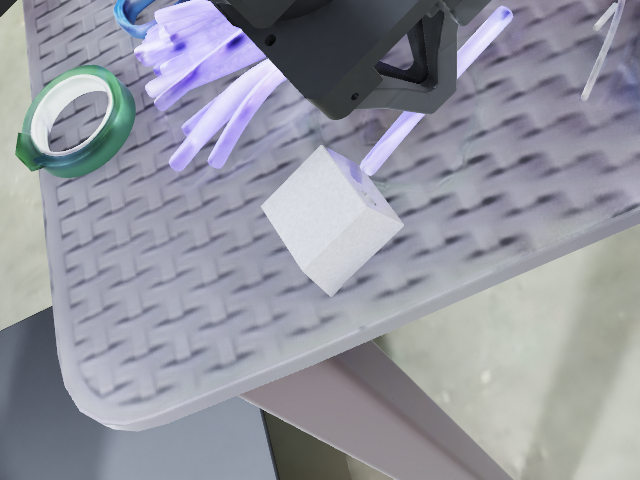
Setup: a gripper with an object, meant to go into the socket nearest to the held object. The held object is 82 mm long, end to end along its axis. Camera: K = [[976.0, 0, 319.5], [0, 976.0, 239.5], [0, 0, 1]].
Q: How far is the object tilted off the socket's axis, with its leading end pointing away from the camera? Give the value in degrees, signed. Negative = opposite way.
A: -5

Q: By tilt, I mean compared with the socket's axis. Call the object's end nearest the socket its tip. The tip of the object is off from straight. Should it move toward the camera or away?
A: away

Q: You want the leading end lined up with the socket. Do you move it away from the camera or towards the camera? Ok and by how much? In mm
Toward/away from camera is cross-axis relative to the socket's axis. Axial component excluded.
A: Towards, 4 mm

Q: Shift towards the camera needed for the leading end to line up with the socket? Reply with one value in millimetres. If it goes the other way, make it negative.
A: 4

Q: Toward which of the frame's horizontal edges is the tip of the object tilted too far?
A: Toward the bottom edge

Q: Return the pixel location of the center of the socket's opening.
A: [369, 198]

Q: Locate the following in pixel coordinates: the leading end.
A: [363, 172]

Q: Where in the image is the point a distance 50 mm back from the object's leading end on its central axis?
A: [450, 74]

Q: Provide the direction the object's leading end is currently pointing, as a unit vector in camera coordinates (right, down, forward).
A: [-0.65, 0.73, 0.20]

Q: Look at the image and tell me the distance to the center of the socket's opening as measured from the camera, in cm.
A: 38.0 cm

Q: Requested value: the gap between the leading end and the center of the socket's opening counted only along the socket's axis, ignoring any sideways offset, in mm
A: 5 mm

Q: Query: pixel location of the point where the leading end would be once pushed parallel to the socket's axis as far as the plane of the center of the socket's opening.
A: [355, 181]

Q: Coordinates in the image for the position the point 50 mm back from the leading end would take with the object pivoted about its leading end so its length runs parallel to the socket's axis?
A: [456, 80]

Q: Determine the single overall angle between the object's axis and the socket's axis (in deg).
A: 6°

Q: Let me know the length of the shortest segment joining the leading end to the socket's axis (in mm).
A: 9 mm
